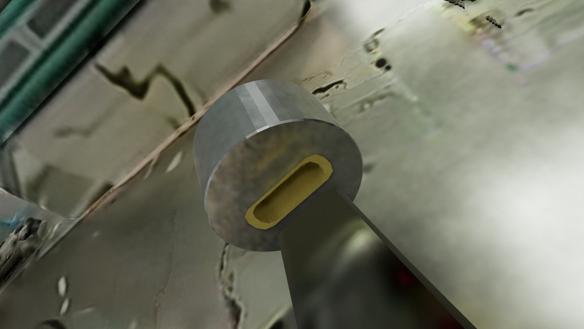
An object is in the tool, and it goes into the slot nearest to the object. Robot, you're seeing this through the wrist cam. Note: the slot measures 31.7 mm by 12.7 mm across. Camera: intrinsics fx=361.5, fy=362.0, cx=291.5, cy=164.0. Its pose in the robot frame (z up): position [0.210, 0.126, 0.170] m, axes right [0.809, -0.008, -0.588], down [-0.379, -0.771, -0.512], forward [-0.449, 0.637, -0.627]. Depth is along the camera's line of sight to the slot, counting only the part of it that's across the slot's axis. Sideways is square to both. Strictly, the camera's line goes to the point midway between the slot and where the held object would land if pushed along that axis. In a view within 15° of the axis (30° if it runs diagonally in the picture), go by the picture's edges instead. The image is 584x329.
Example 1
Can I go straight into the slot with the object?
No. Tilt the object's tail end 9° away from the camera, pivoting on its leading end. Move the object 3 mm left and 1 mm away from the camera. Then push it straight in.

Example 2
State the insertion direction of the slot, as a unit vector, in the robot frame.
[-0.40, 0.92, 0.00]

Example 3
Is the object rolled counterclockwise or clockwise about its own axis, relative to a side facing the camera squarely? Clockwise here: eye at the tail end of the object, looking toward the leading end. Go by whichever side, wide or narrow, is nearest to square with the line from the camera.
Counterclockwise

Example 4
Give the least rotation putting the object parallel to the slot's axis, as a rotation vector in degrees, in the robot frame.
[8, 3, -2]

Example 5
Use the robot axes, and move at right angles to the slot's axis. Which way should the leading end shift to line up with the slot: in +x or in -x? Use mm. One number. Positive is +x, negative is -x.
-3

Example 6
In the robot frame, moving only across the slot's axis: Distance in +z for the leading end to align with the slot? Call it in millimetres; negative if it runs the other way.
0
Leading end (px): (312, 218)
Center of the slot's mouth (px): (289, 193)
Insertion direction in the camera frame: [-0.33, -0.56, 0.76]
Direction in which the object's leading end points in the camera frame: [-0.26, -0.45, 0.85]
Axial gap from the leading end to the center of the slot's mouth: 17 mm
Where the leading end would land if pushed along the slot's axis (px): (295, 188)
